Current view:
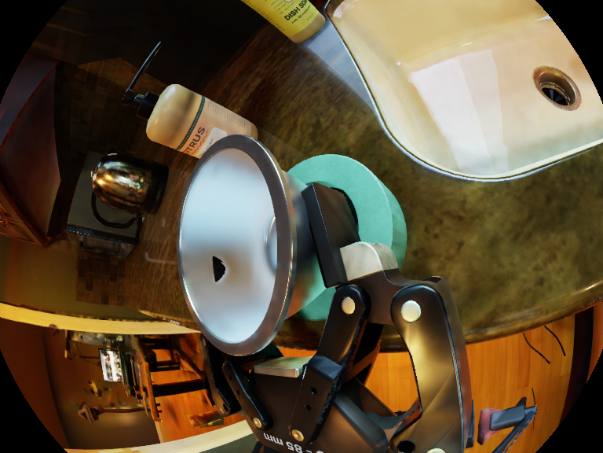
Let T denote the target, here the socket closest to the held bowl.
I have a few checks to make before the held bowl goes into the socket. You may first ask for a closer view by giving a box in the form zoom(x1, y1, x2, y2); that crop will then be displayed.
zoom(200, 130, 440, 370)
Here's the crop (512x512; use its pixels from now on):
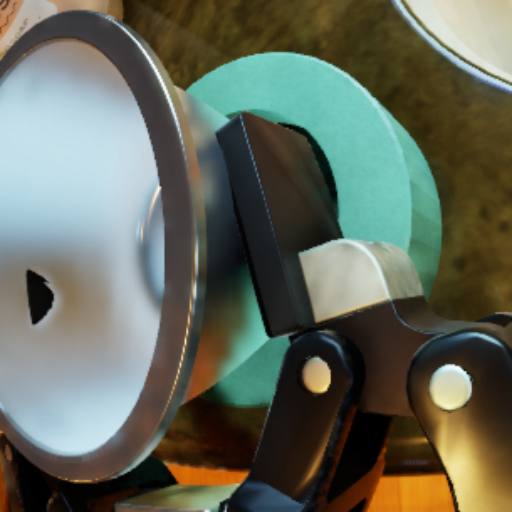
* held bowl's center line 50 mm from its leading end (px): [54, 246]
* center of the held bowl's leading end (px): [215, 244]
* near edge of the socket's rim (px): [335, 242]
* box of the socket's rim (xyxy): [150, 109, 338, 340]
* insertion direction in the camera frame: [0.64, 0.18, 0.75]
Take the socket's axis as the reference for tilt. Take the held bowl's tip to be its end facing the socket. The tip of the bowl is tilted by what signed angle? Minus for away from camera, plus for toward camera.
-1.6°
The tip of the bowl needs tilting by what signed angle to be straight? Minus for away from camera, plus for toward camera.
+1.6°
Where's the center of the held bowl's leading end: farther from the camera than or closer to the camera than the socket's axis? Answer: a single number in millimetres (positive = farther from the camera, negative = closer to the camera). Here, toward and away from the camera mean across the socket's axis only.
-1
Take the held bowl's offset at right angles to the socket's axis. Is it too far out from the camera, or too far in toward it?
Too far in toward the camera, 1 mm.
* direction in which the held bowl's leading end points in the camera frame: [0.64, 0.05, 0.77]
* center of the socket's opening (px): [230, 221]
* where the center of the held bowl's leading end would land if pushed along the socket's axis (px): [229, 247]
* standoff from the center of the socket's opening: 6 mm
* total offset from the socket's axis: 7 mm
